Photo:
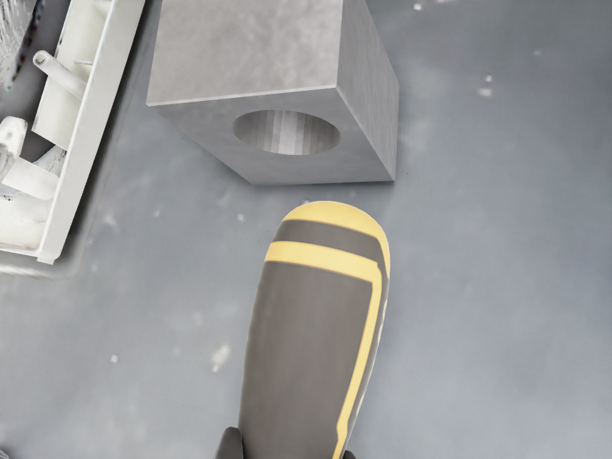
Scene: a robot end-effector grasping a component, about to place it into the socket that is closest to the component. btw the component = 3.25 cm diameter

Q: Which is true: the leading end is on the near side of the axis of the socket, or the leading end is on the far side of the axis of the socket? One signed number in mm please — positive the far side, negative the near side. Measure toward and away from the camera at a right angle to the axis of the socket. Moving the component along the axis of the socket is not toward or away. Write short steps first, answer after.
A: Leading end at (341,205), socket at (286,134)
Gap along the axis ≈ 28.5 mm
Pushed straight in, it lands at (348,104)
Its miss has a component of 34.9 px to the near side
Scale that way ≈ 1.46 px/mm
Offset = 34.9 / 1.46 = 23.9 mm
=> -23.9

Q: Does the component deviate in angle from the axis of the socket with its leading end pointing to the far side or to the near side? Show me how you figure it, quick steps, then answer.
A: If it were straight, the component would be seen about 74° from end-on
It's seen about 76° from end-on
Its tail end leans 76 - 74 = 2° to the far side, so its leading end points to the near side
=> near side

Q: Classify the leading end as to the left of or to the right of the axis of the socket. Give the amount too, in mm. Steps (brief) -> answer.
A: Leading end at (341,205), socket at (286,134)
Gap along the axis ≈ 28.5 mm
Pushed straight in, it lands at (348,104)
Its miss has a component of 58.6 px right
Scale that way ≈ 3.45 px/mm
Offset = 58.6 / 3.45 = 17.0 mm
=> 17.0 mm right

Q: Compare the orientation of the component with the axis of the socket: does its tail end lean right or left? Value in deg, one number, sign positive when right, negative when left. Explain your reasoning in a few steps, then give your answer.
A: Leading end at (341,205)
50 mm back along its center line: (295,402)
If it were straight, that would be at (326,407)
The difference has a component of 31.1 px left
At about 4.18 px/mm, that's 31.1 / 4.18 = 7.4 mm
Its tail end leans asin(7.4 / 50) = 9° that way, so its leading end points right
=> -9

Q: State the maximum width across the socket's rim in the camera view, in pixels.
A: 109

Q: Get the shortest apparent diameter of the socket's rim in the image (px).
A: 44

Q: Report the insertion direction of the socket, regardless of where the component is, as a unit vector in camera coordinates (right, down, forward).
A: [0.08, -0.97, 0.24]

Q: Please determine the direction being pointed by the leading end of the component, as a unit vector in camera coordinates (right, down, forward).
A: [0.23, -0.95, 0.19]

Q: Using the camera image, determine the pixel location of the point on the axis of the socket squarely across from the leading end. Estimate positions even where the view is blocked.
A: (277,223)
